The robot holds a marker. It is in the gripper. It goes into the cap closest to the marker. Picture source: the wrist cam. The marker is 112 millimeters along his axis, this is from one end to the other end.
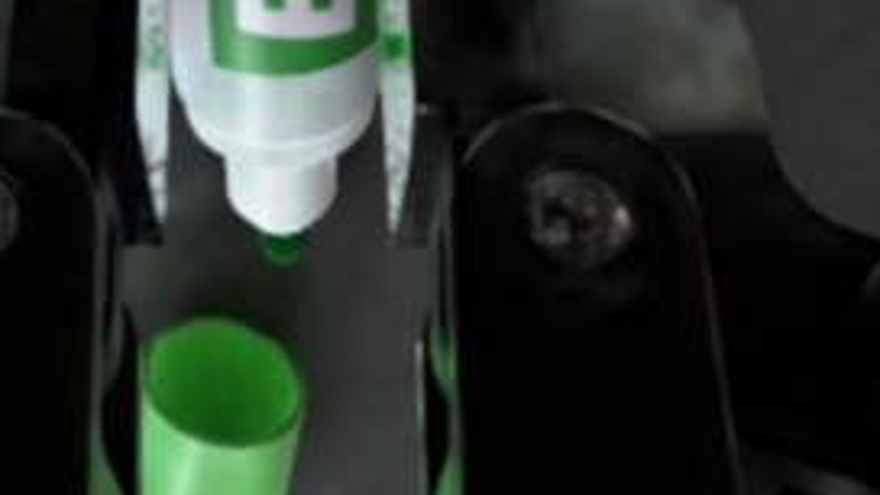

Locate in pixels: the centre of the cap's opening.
(223, 379)
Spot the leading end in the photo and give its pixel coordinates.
(283, 258)
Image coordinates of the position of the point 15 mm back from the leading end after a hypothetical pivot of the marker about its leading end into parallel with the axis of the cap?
(319, 124)
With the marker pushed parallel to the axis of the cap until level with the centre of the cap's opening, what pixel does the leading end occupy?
(256, 358)
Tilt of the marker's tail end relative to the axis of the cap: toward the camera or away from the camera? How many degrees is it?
9° toward
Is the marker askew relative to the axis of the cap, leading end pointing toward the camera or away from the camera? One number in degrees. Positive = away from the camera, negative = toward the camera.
9
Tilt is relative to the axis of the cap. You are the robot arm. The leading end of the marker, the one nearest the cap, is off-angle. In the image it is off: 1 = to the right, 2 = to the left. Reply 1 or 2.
1
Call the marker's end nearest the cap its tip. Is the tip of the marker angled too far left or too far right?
Too far right
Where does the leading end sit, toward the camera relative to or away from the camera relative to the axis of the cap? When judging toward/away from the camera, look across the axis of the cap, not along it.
away
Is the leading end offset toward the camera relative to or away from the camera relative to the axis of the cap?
away
